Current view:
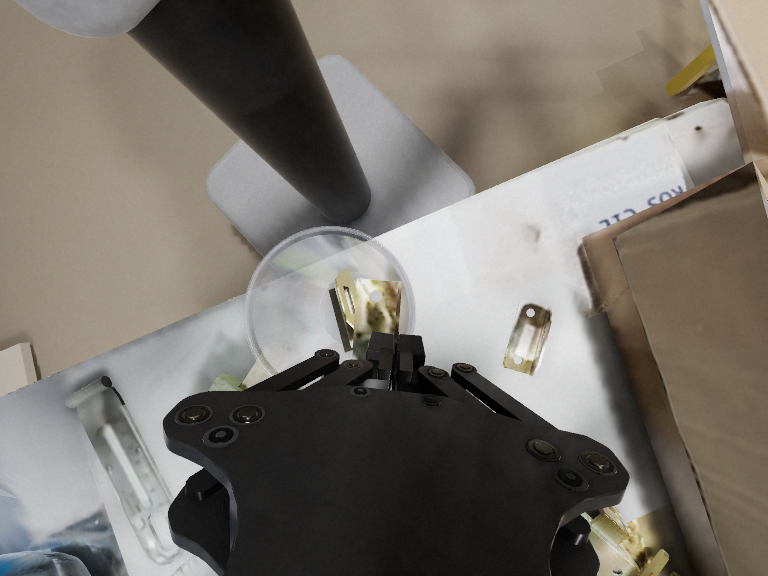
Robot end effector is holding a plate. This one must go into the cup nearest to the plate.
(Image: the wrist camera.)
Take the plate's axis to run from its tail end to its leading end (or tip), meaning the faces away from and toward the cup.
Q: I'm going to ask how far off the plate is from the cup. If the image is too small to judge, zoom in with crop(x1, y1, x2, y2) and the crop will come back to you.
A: crop(130, 130, 560, 560)
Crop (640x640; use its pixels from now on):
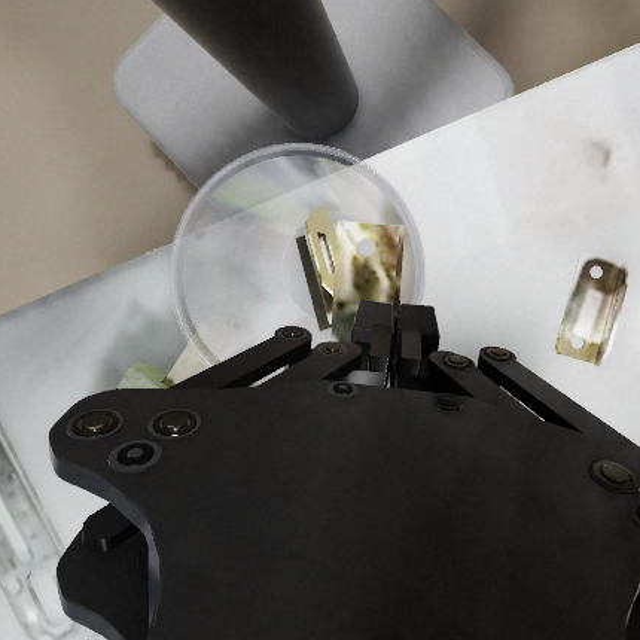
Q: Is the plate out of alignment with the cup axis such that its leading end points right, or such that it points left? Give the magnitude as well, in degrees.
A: Left, 3 degrees
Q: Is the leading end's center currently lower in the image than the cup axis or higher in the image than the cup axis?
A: Lower
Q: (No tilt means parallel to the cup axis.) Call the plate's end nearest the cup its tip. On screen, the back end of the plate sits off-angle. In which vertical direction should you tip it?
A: Up
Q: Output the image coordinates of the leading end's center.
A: x=365, y=299
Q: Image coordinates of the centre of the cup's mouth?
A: x=294, y=272
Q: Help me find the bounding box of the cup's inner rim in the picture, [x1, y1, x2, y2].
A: [177, 152, 415, 394]
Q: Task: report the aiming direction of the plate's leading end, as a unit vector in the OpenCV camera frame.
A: [0.03, -0.18, 0.98]
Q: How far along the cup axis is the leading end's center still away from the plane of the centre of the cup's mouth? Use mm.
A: Hard to tell when looking along the axis: probably 4 to 21 mm. A side view would help.
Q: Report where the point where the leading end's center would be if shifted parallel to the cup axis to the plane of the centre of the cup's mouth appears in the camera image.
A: x=368, y=298
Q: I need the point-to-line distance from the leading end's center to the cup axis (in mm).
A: 21.3 mm
